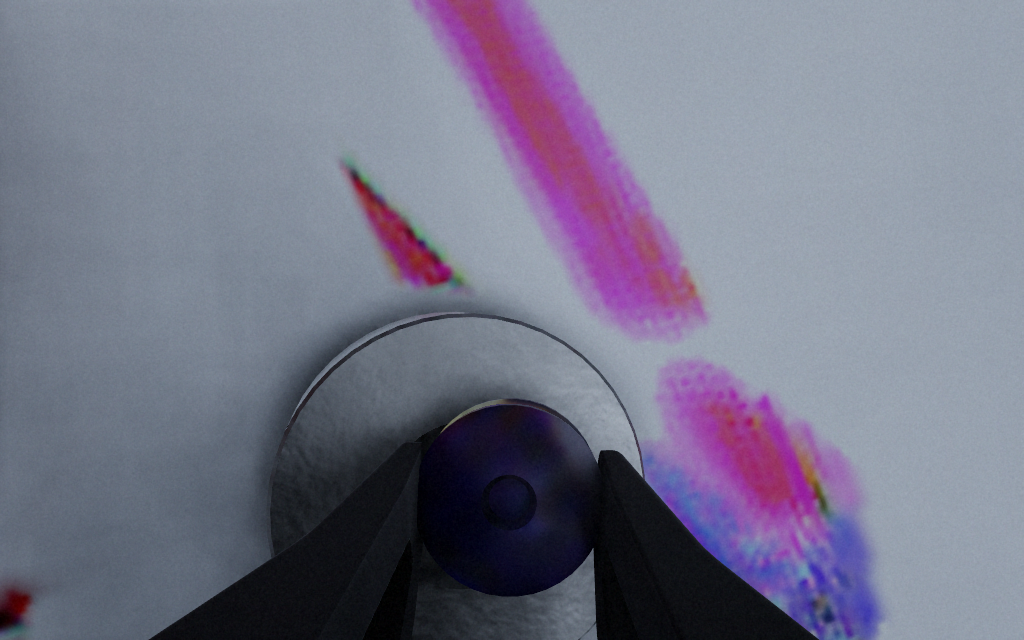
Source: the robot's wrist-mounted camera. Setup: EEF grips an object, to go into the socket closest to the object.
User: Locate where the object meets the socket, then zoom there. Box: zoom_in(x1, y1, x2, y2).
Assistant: zoom_in(240, 200, 680, 640)
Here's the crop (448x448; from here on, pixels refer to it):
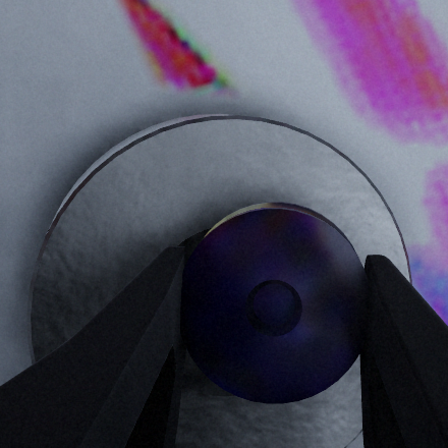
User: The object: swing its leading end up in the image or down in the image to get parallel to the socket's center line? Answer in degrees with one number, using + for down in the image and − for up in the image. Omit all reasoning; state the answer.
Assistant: -1
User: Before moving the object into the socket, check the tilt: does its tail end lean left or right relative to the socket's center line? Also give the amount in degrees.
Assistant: Left, 14°
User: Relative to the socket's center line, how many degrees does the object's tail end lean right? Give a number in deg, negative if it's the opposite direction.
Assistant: -14
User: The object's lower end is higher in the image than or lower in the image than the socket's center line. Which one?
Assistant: Higher
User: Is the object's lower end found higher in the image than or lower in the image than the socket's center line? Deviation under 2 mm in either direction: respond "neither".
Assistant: Higher
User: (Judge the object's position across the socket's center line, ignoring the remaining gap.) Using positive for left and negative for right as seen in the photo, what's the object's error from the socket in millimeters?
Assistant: -6 mm
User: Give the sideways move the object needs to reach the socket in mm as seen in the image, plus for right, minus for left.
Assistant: -6 mm
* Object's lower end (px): [275, 289]
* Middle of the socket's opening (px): [231, 310]
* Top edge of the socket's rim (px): [231, 224]
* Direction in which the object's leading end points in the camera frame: [0.02, 0.00, 1.00]
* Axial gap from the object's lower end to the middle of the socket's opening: 8 mm
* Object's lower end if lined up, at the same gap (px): [239, 324]
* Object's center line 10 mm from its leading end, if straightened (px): [290, 306]
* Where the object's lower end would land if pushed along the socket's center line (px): [264, 278]
